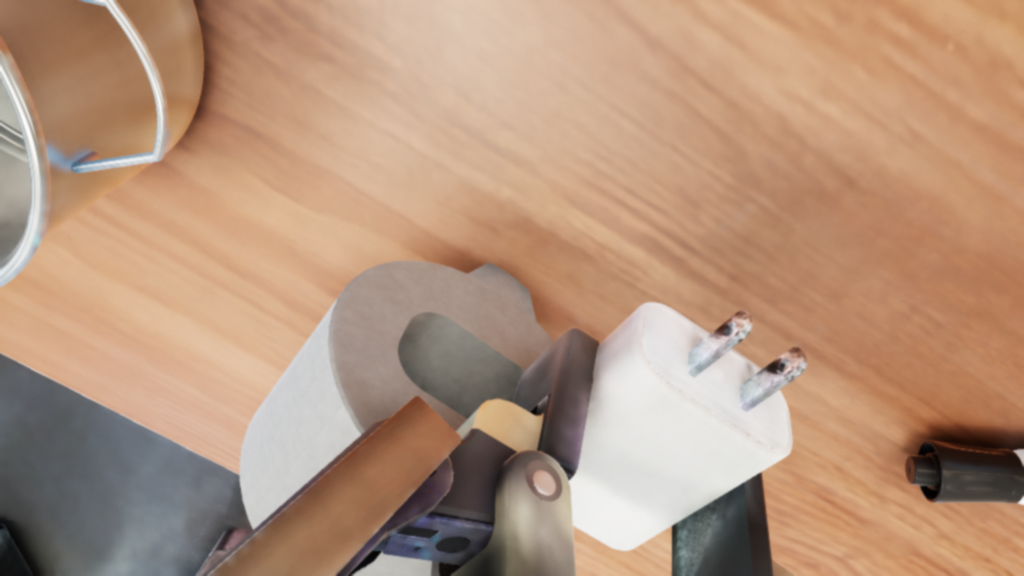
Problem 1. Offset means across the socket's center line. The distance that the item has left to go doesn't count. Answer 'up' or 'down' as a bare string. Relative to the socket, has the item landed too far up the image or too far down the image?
down
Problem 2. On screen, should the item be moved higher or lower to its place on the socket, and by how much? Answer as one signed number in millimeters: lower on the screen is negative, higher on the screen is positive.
+33.8 mm
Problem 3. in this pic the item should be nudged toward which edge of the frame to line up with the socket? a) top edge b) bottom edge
a
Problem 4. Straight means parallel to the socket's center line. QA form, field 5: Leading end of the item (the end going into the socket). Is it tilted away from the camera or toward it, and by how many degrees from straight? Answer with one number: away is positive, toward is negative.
5.8°
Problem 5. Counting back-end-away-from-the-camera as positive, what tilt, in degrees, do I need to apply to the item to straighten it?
5.8 degrees
